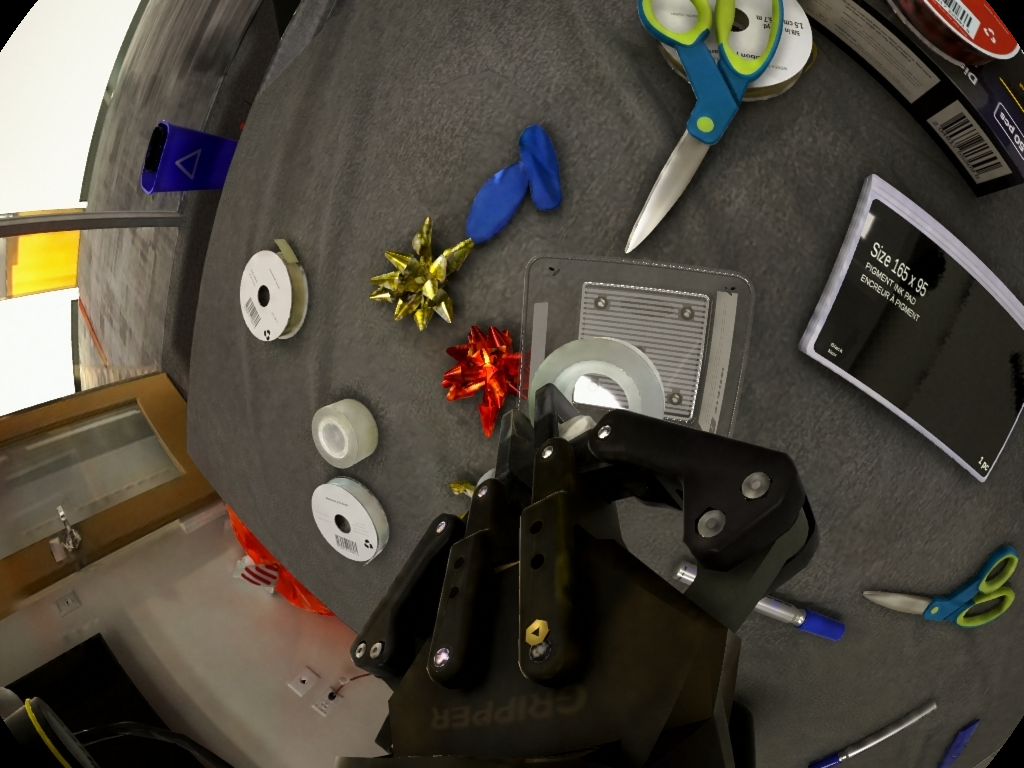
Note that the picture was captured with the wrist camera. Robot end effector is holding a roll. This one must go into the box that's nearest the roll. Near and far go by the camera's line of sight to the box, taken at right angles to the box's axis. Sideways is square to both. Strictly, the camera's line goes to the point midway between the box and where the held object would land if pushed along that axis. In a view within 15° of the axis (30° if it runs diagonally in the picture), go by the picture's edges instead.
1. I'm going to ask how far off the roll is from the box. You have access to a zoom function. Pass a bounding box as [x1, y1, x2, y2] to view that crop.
[480, 160, 990, 670]
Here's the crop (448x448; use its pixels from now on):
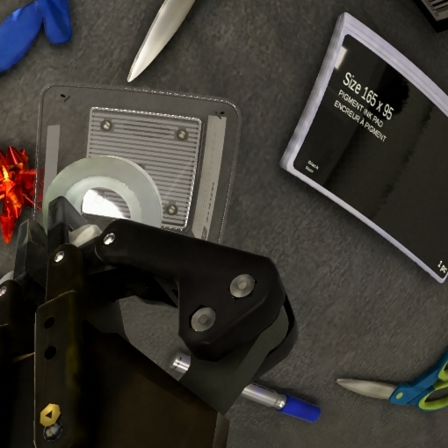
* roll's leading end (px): [107, 210]
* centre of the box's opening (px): [129, 191]
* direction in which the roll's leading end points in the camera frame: [0.37, -0.13, 0.92]
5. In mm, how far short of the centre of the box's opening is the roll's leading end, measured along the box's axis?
Can't tell exactly when looking along the axis: about 0 to 18 mm. A side view would settle it.
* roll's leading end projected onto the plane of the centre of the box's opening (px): [109, 207]
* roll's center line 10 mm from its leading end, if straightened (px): [104, 216]
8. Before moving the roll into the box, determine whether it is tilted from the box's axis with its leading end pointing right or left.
right
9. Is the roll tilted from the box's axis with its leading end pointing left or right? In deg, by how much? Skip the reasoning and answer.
3° right
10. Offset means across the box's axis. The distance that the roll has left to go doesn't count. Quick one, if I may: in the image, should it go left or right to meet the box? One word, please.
right
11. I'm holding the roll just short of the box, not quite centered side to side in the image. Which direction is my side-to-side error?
Leftward.
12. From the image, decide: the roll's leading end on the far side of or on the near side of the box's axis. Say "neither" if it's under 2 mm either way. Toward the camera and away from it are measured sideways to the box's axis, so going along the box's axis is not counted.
far side
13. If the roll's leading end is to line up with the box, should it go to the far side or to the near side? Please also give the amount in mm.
12 mm to the near side
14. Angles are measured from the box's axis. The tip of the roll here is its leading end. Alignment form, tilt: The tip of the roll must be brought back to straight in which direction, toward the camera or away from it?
The tip must be brought back 5° toward the camera.
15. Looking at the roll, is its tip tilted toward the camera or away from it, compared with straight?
away
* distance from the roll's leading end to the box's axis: 13 mm
